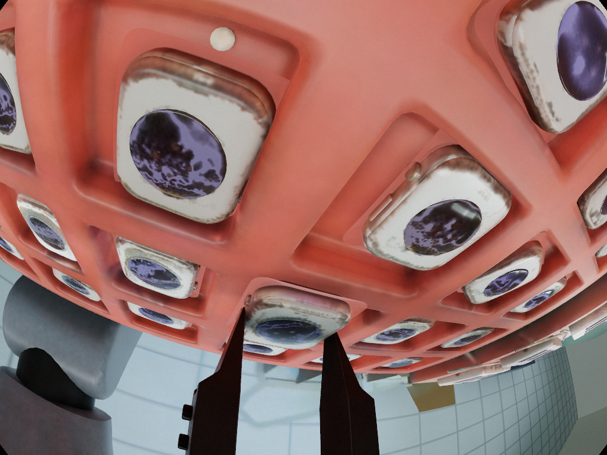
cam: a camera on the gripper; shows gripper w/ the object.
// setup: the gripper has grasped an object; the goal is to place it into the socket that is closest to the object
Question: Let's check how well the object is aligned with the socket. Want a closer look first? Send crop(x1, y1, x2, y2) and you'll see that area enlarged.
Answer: crop(120, 60, 470, 410)
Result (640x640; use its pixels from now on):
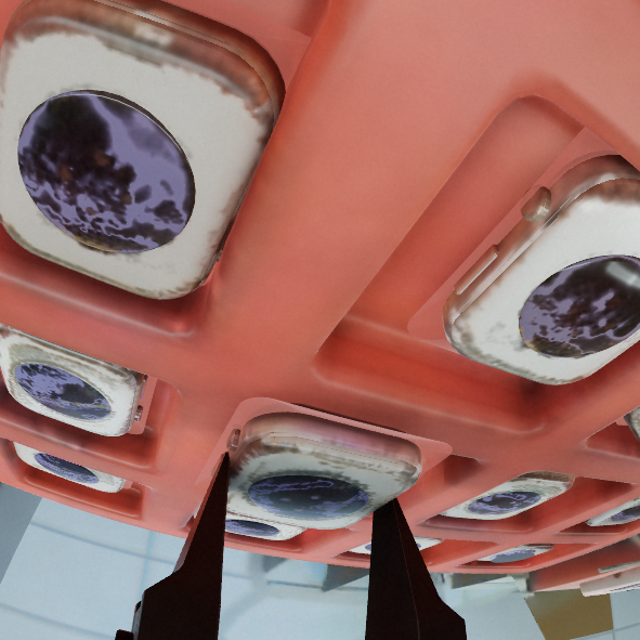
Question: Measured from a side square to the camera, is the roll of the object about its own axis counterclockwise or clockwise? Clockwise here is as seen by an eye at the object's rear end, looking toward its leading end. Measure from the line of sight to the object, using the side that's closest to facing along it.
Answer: Clockwise
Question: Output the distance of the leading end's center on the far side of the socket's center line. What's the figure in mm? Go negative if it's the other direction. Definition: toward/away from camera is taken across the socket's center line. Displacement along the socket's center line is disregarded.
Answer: -21
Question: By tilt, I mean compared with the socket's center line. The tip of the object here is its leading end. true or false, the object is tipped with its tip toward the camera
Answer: false
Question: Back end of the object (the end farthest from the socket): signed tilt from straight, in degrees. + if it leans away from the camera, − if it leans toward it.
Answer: -4°
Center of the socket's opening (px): [337, 481]
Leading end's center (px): [310, 459]
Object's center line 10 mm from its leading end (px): [308, 499]
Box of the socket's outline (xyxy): [210, 413, 492, 519]
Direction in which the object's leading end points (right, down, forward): [0.02, -0.71, 0.71]
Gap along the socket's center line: 2 mm
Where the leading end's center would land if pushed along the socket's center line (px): [311, 449]
